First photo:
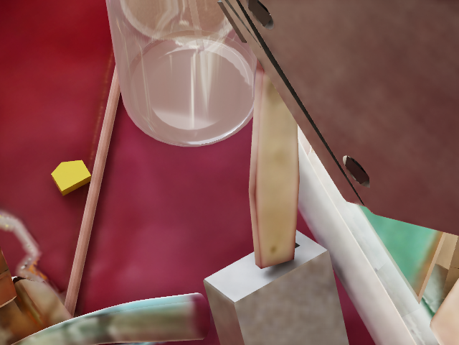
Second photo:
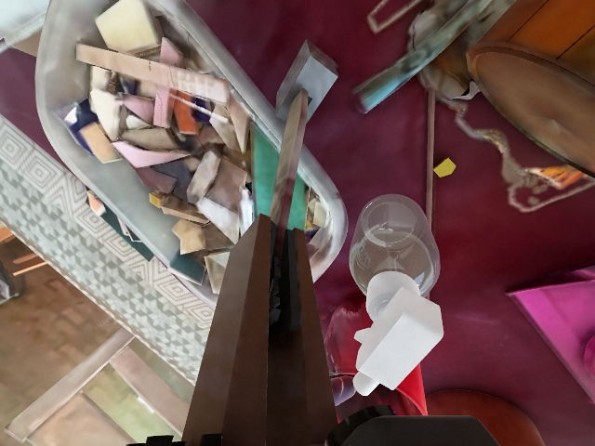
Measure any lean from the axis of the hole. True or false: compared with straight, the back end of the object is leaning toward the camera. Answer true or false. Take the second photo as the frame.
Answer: false
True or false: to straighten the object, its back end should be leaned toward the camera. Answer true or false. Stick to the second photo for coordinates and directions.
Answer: true
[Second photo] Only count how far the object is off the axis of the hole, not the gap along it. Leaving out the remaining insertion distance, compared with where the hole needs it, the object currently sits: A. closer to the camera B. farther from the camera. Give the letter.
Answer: A
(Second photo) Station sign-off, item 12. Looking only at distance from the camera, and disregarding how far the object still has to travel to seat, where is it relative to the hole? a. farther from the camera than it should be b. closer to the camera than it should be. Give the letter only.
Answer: b
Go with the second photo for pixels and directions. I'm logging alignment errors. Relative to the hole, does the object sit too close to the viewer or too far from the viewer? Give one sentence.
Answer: It sits too close to the viewer.
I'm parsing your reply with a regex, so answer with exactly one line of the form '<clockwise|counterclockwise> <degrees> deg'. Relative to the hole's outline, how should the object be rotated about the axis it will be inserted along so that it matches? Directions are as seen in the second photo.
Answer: counterclockwise 3 deg
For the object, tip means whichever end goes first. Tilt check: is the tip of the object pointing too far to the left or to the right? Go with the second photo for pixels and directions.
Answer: right
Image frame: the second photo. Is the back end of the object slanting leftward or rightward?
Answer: It slants leftward.
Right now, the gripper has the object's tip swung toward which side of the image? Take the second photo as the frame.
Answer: Right
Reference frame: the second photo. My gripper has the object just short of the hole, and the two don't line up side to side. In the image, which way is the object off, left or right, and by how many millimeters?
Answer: Left, 1.2 mm
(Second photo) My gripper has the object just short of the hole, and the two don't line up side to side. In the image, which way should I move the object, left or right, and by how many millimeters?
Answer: Right, 1.2 mm
